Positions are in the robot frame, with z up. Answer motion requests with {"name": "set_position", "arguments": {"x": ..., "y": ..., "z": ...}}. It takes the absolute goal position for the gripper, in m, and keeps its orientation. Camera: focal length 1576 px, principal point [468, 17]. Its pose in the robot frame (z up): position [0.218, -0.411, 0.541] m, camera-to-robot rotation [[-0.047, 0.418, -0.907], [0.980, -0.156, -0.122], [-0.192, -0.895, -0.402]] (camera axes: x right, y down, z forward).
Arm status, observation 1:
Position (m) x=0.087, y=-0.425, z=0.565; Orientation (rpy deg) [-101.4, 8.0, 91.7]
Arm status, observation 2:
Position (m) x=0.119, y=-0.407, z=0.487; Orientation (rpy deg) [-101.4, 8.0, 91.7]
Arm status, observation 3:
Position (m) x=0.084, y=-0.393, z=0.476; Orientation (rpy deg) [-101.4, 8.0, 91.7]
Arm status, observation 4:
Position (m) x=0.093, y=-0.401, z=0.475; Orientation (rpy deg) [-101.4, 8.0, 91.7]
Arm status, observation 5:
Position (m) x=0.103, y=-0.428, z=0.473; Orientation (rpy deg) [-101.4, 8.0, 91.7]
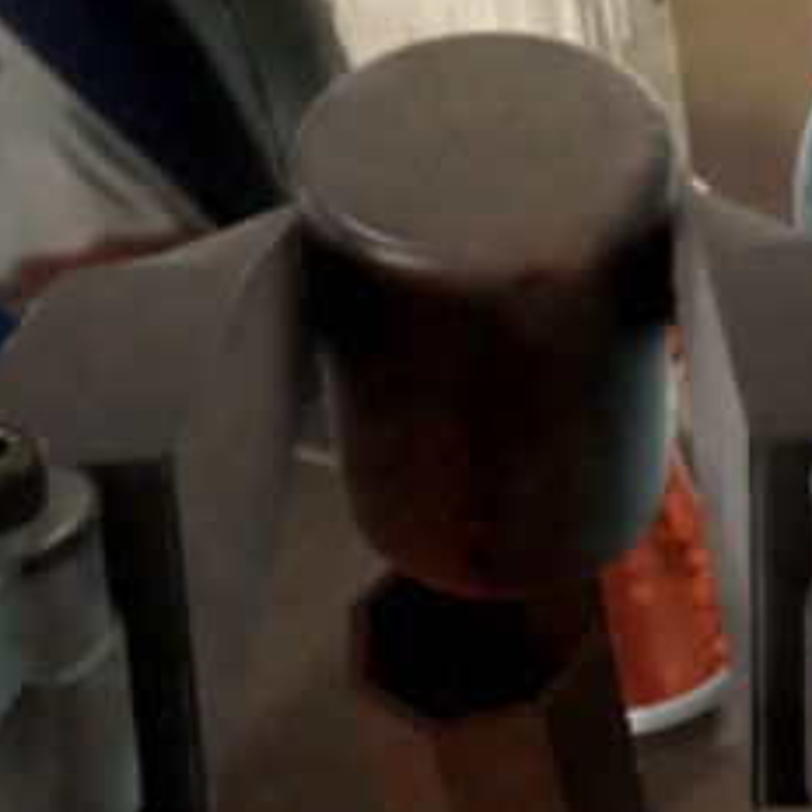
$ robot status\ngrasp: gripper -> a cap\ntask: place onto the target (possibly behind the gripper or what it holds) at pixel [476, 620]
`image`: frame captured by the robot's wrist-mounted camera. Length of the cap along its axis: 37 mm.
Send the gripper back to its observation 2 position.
{"name": "set_position", "arguments": {"x": 0.119, "y": -0.407, "z": 0.487}}
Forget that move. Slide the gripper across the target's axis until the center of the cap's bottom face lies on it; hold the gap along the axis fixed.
{"name": "set_position", "arguments": {"x": 0.111, "y": -0.432, "z": 0.473}}
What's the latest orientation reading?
[-101.4, 8.0, 91.7]
